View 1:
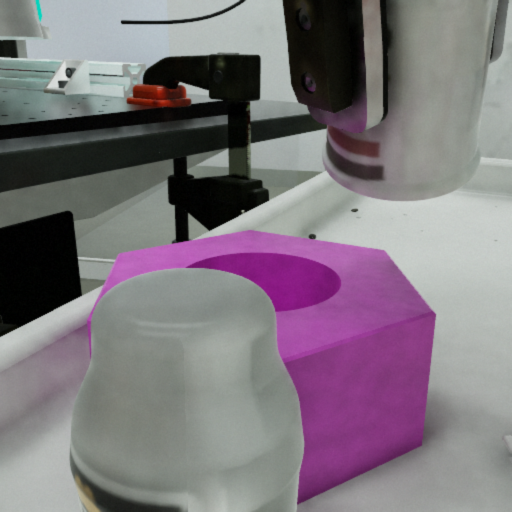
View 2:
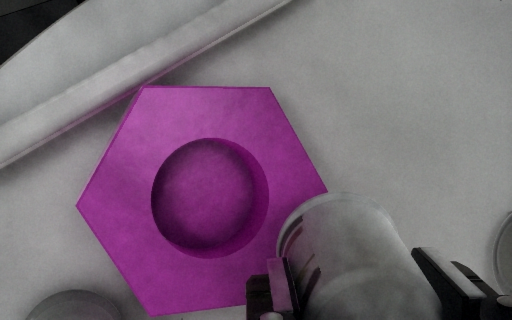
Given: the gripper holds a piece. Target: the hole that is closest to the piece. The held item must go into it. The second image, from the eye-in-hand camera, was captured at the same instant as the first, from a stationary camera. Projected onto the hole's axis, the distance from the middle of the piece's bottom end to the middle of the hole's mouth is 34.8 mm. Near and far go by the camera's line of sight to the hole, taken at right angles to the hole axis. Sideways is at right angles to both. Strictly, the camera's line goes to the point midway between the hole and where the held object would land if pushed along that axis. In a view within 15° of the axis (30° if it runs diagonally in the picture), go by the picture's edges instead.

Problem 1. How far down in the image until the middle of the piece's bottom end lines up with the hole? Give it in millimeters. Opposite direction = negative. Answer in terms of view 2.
-0.6
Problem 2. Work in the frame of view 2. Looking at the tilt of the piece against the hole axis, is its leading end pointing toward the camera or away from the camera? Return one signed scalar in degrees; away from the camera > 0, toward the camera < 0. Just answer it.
9
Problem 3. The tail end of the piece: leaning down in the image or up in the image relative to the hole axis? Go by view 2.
Down
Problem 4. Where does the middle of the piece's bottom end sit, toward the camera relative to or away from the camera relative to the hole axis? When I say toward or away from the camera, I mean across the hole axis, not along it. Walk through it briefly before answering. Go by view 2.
View 2: leading end at (336, 247), hole at (212, 198)
View 1: leading end at (399, 158), hole at (258, 278)
Let g be the gap along the axis, d the offset away from view 2's camera, and s the offset downward in view 2
s ≈ 0.6 mm
In view 2 it looks 48.2 mm out along the axis: 0.25 g + 0.97 d - 0.01 s = 48.2
In view 1 it looks 34.9 mm out along the axis: 0.93 g + 0.06 d - 0.35 s = 34.9
Solving: g = 35.1 mm, d = 40.6 mm
Answer: Away
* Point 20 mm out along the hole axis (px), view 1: (258, 213)
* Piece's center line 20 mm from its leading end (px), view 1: (404, 93)
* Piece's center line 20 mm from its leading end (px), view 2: (348, 275)
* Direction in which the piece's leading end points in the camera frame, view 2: [-0.04, -0.28, 0.96]
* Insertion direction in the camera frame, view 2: [-0.32, -0.02, 0.95]
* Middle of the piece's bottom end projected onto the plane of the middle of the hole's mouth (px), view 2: (298, 232)
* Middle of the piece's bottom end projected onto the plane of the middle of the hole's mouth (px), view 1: (389, 272)
